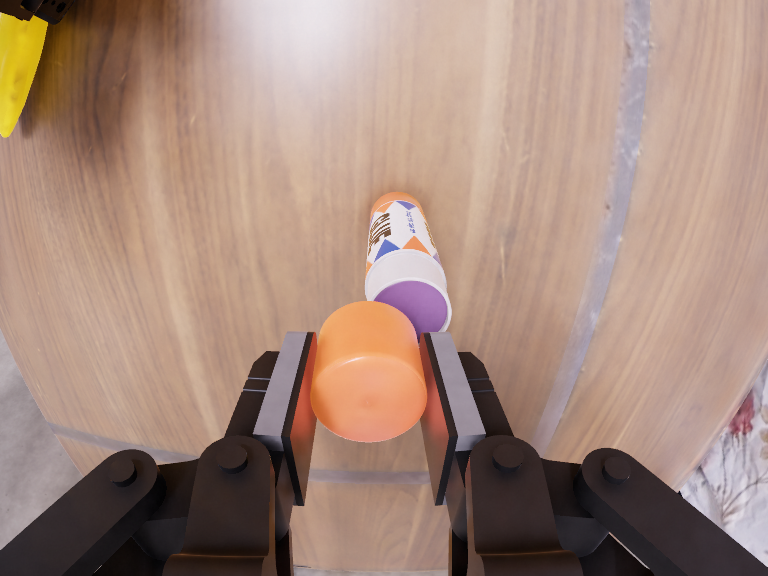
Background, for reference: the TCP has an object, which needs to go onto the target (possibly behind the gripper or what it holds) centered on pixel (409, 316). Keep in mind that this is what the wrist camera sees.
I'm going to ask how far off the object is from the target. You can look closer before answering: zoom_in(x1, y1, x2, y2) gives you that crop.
zoom_in(180, 170, 500, 490)
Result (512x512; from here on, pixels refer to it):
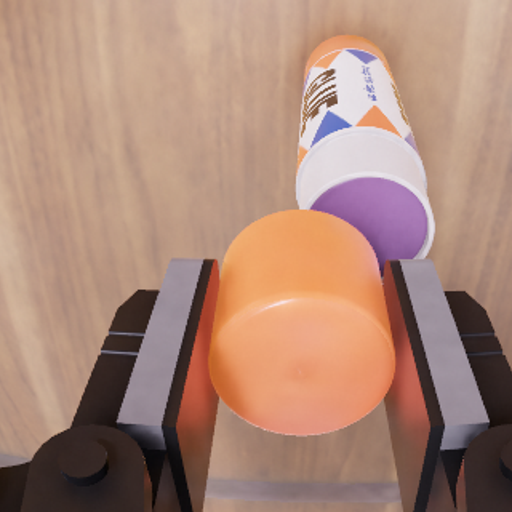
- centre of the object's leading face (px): [300, 280]
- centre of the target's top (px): [366, 233]
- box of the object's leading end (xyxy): [221, 209, 378, 342]
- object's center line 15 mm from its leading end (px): [301, 332]
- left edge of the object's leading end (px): [221, 283]
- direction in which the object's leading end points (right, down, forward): [-0.05, -0.40, 0.91]
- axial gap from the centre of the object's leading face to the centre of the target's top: 9.0 mm
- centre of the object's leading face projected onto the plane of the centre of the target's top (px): [301, 251]
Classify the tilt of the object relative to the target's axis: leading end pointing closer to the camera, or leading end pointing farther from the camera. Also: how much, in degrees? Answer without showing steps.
4° farther
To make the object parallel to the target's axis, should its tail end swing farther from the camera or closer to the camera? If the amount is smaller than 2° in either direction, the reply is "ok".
farther
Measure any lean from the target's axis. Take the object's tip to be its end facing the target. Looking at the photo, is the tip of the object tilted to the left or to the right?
To the left.
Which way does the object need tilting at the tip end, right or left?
Right
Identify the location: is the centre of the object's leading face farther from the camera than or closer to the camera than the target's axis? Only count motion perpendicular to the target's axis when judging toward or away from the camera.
farther
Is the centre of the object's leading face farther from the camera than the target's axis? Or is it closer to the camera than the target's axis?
farther
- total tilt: 5°
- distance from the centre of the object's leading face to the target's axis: 12.4 mm
